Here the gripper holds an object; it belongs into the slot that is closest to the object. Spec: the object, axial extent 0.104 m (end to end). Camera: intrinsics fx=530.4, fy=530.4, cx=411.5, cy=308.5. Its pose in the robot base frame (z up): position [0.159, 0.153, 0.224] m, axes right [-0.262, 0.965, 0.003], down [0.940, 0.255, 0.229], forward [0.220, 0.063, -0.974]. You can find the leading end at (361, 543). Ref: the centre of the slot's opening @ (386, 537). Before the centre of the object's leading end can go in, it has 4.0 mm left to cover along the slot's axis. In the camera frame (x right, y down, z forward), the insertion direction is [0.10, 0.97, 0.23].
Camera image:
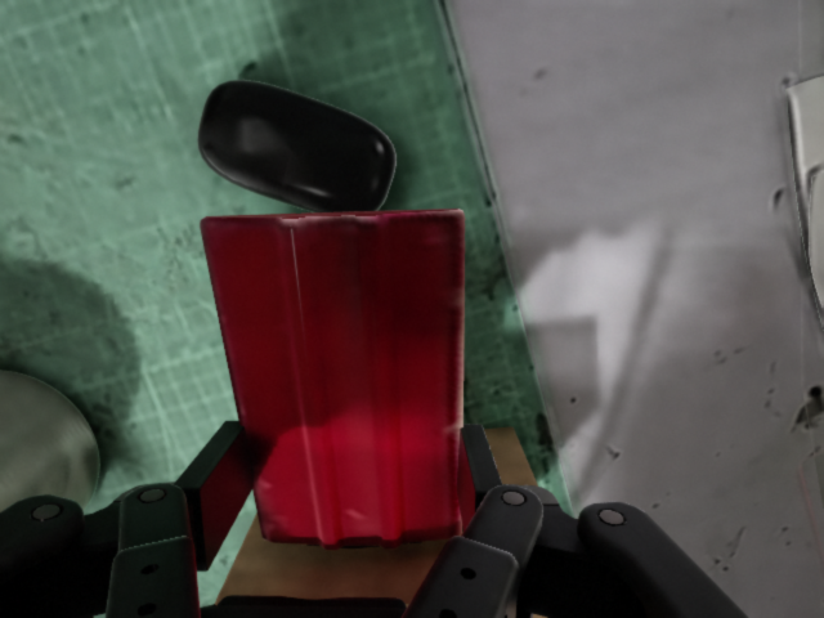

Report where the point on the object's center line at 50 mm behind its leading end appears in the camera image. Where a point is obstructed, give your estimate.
(348, 409)
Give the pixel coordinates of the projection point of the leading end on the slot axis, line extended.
(385, 527)
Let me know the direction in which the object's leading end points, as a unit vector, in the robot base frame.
[0.94, 0.29, -0.19]
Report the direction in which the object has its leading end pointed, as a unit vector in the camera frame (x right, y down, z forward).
[0.03, 0.91, 0.41]
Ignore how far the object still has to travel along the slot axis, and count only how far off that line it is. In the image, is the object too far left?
Yes
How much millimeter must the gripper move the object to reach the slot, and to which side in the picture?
8 mm to the right
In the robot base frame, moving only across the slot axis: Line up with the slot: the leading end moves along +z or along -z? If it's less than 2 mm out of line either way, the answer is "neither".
-z
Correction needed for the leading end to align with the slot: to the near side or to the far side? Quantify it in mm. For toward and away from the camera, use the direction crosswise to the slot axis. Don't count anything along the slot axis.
Far side, 6 mm
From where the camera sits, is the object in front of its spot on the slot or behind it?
in front
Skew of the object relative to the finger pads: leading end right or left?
Right
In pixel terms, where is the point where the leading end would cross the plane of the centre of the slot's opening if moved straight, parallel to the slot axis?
(363, 555)
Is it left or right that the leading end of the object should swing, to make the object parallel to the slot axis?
Right
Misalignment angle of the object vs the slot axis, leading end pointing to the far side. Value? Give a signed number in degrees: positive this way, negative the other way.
12
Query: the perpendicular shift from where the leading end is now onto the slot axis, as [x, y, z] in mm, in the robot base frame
[-2.5, 6.5, -7.3]
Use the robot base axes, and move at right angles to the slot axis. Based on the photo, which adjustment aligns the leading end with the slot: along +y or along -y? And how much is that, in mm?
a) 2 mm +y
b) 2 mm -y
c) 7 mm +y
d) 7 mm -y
c
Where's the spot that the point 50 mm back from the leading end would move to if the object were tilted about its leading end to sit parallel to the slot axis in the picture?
(340, 394)
